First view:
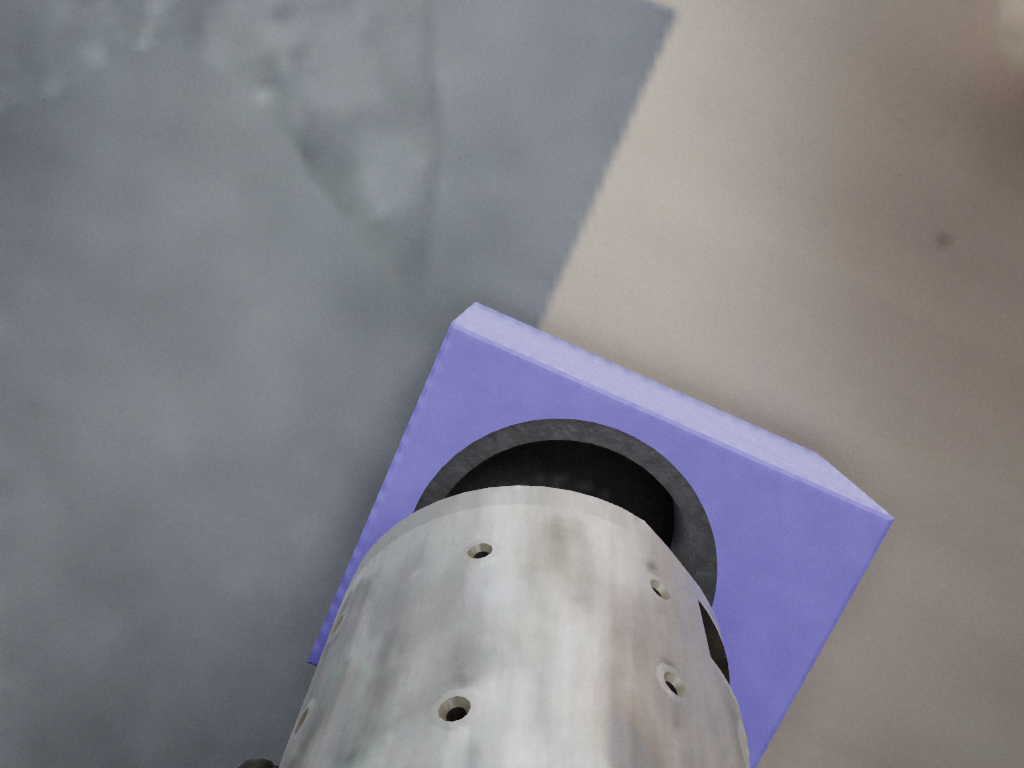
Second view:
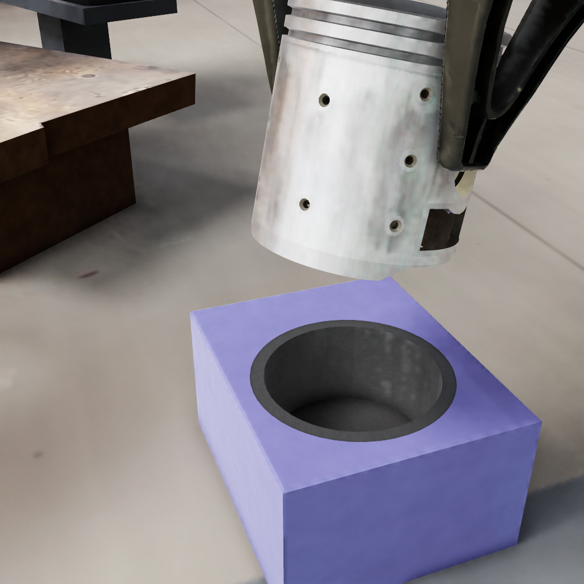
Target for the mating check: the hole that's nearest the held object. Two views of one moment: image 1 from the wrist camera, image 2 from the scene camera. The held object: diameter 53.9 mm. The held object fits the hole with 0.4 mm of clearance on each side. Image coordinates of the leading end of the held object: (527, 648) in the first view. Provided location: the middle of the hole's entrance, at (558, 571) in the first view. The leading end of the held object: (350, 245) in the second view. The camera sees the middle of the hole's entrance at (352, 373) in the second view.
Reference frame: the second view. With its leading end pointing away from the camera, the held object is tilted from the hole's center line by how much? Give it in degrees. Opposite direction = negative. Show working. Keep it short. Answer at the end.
If it were straight, the held object would be seen about 64° from end-on
It's seen about 74° from end-on
Its rear end leans 74 - 64 = 10° further from the camera, so its leading end points nearer to the camera
So: -10

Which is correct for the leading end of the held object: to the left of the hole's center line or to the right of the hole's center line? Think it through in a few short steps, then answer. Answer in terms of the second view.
Leading end at (350, 245), hole at (352, 373)
Gap along the axis ≈ 48.7 mm
Pushed straight in, it lands at (344, 392)
Its miss has a component of 7.0 px to the left
Scale that way ≈ 3.3 px/mm
Offset = 7.0 / 3.3 = 2.1 mm
So: Left

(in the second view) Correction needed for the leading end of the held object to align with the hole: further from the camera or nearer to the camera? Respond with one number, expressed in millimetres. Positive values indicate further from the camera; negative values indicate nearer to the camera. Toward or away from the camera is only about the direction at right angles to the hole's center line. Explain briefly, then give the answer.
The second view: leading end at (350, 245), hole at (352, 373)
The first view: leading end at (527, 648), hole at (558, 571)
Let g be the gap along the axis, d the offset away from the second view's camera, and s the offset to the right in the second view
s ≈ -2.1 mm
In the second view it looks 33.8 mm out along the axis: 0.81 g + 0.58 d = 33.8
In the first view it looks -4.6 mm across the axis (right is positive): 0.63 d - 0.78 s = -4.6
Solving: g = 48.8 mm, d = -9.9 mm
So: 9.9
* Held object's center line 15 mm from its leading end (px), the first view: (521, 730)
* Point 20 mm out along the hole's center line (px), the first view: (558, 616)
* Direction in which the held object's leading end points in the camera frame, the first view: [0.06, -0.41, 0.91]
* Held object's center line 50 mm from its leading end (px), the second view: (391, 51)
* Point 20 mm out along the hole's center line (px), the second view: (354, 318)
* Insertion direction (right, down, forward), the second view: [0.00, 0.87, 0.49]
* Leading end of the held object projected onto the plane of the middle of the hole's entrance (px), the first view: (535, 529)

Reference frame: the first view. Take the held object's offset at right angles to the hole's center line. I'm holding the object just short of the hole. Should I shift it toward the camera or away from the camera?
I should shift it away from the camera.

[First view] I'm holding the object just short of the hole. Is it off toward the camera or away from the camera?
It's off toward the camera.
